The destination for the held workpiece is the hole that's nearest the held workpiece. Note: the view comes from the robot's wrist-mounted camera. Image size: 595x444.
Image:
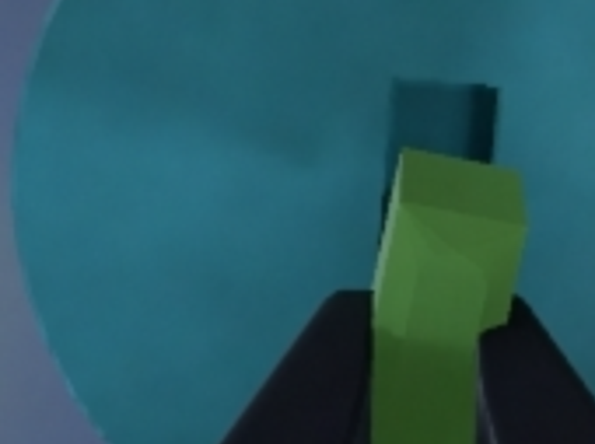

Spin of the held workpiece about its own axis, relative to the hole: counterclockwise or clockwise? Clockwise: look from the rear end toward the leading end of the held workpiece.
Clockwise
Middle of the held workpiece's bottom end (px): (436, 273)
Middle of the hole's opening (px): (438, 188)
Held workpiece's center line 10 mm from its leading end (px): (436, 342)
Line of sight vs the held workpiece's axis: 23 degrees
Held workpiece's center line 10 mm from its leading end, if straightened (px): (435, 337)
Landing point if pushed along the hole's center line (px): (437, 184)
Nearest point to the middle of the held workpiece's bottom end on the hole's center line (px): (437, 278)
